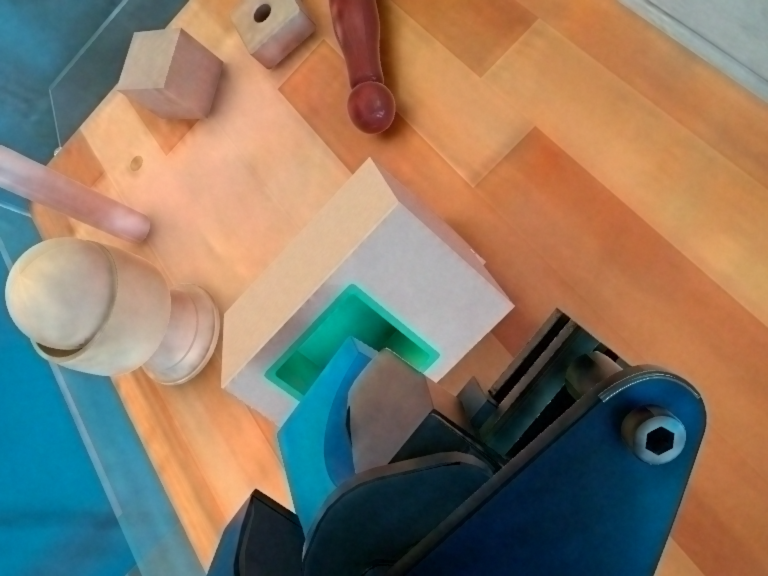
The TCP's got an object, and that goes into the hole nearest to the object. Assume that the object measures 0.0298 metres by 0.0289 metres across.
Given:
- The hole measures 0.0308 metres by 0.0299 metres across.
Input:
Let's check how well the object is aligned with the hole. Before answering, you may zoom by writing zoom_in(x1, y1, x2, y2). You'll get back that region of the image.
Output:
zoom_in(170, 200, 490, 520)
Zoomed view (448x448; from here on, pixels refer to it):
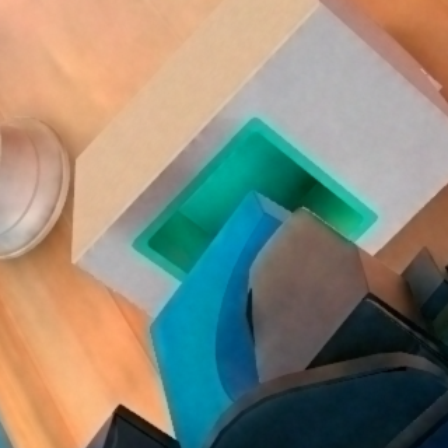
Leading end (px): (266, 295)
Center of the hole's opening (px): (256, 231)
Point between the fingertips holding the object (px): (264, 379)
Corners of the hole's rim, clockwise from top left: (254, 129), (365, 218), (258, 324), (144, 243)
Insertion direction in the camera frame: [-0.17, -0.40, 0.90]
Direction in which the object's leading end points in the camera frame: [-0.25, -0.35, 0.90]
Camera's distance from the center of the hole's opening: 20.5 cm
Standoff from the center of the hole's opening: 25.4 mm
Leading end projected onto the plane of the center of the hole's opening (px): (247, 222)
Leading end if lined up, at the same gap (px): (277, 304)
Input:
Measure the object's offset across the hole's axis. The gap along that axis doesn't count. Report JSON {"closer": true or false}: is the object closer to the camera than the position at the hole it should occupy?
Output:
{"closer": true}
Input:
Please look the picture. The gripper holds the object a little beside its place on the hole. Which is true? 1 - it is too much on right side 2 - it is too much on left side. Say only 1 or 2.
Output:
2
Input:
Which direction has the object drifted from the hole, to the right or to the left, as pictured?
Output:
It has drifted to the left.
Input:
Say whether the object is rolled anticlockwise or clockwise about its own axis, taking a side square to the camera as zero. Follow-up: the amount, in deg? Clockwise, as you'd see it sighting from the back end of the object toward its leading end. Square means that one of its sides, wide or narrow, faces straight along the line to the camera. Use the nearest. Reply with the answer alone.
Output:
32 degrees anticlockwise
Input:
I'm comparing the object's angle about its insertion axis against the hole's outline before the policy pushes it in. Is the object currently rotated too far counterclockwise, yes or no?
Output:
Yes.
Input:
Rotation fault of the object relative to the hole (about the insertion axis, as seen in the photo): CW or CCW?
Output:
CCW
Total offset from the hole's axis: 2.7 mm
